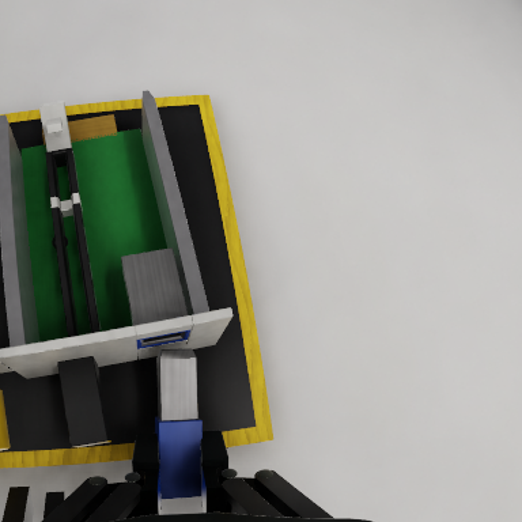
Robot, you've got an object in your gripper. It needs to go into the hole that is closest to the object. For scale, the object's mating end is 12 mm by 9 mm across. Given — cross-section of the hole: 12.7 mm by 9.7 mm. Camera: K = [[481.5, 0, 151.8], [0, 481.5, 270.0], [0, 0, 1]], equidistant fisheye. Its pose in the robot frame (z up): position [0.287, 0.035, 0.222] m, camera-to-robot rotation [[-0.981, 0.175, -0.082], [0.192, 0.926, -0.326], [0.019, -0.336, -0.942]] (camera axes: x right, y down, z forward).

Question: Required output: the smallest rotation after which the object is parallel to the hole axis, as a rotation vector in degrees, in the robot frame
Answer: [13, 0, 9]
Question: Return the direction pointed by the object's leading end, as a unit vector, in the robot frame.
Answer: [-0.16, -0.97, 0.19]
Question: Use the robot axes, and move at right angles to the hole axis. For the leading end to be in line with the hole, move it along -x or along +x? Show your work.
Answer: Move right ≈ -3.3 mm, along [-1.00, 0.00, 0.09]
Move to the far side ≈ -6.1 mm, along [-0.09, 0.04, -1.00]
x: -3.3 × -1.0 + -6.1 × -0.09 = 3.8 mm
So: +x
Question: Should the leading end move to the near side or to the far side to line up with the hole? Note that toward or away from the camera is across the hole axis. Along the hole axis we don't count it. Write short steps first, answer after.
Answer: Leading end at [175, 349], hole at [163, 339]
Gap along the axis ≈ 2.5 mm
Pushed straight in, it lands at [174, 341]
Its miss has a component of 4.0 px to the far side
Scale that way ≈ 0.66 px/mm
Offset = 4.0 / 0.66 = 6.1 mm
So: Near side
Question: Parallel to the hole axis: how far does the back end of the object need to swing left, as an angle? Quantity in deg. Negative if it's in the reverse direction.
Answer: -10
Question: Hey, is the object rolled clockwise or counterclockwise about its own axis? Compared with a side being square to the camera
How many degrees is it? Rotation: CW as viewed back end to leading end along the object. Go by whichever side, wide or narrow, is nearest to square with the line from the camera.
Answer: Clockwise, 8°
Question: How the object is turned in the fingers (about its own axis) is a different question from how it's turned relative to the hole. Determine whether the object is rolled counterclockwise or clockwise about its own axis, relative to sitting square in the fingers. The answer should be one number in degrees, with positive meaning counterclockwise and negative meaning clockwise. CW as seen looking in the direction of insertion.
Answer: -7
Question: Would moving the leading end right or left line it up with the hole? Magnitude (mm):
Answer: Left, 3.3 mm
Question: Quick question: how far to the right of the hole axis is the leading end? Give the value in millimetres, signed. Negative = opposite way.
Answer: 3.3
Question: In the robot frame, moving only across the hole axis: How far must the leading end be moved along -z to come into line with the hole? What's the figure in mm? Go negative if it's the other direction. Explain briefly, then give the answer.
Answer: Move right ≈ -3.3 mm, along [-1.00, 0.00, 0.09]
Move to the far side ≈ -6.1 mm, along [-0.09, 0.04, -1.00]
z: -3.3 × 0.09 + -6.1 × -1.0 = 5.8 mm
So: -5.8
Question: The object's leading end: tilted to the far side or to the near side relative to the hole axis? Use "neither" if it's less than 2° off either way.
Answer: Near side
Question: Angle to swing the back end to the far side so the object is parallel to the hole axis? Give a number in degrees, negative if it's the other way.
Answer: -12
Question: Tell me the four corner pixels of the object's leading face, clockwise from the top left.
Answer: [157, 349], [190, 348], [194, 348], [160, 349]
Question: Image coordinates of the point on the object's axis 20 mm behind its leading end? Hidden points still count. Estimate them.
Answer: [177, 409]
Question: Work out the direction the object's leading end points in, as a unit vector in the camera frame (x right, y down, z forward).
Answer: [-0.03, -0.99, 0.15]
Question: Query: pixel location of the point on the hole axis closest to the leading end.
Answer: [165, 347]
